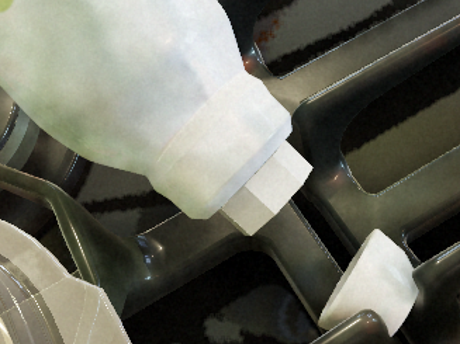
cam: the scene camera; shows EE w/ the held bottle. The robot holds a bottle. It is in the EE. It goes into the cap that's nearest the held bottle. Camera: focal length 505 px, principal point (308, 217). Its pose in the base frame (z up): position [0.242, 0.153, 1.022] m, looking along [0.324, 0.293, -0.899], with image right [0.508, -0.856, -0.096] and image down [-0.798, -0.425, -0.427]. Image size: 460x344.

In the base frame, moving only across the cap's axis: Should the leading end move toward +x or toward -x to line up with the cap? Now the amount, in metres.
0.0047 m -x
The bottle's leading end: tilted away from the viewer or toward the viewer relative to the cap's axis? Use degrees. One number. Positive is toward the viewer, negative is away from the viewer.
-15
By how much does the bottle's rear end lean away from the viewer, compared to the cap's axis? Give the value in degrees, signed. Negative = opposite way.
-15
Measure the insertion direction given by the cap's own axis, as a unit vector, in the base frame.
[0.00, -0.97, -0.25]
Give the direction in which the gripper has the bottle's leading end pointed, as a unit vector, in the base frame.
[-0.12, -0.84, -0.53]
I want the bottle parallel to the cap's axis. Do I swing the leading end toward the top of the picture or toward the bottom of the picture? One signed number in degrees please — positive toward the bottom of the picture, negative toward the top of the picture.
-12
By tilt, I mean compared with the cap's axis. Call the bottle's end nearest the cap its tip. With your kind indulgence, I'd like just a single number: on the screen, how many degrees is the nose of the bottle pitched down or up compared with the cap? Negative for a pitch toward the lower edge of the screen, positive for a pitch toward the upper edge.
-12°
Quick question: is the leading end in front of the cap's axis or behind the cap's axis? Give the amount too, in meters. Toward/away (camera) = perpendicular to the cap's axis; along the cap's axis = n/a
Hard to tell from this view: probably between 0.0170 m in front and 0.0070 m behind. I'd look again from closer, or from another side.
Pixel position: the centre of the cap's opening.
(345, 275)
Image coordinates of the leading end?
(278, 202)
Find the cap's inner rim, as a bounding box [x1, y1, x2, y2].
[320, 234, 371, 317]
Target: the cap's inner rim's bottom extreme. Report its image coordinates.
(320, 317)
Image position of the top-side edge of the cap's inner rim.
(371, 234)
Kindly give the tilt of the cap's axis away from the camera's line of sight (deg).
87
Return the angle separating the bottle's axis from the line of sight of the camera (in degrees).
83
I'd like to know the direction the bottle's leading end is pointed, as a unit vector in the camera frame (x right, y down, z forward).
[0.71, 0.68, 0.19]
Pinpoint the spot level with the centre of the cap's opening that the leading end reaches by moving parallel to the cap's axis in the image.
(362, 252)
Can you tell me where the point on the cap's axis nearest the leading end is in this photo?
(267, 227)
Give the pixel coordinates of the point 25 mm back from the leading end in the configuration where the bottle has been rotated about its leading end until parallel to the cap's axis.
(200, 154)
